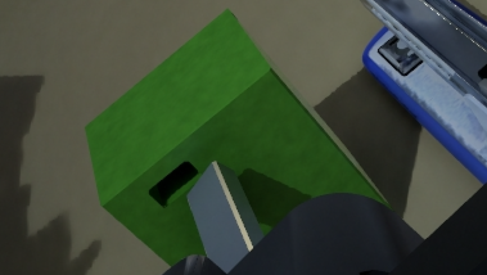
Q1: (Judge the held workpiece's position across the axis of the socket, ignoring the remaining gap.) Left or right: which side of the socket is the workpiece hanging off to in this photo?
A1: right
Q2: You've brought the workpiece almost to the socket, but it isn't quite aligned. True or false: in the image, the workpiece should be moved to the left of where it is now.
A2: True
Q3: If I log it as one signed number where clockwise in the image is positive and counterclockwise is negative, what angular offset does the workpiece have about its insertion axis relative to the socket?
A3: -17°
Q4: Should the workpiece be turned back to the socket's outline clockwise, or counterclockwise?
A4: clockwise
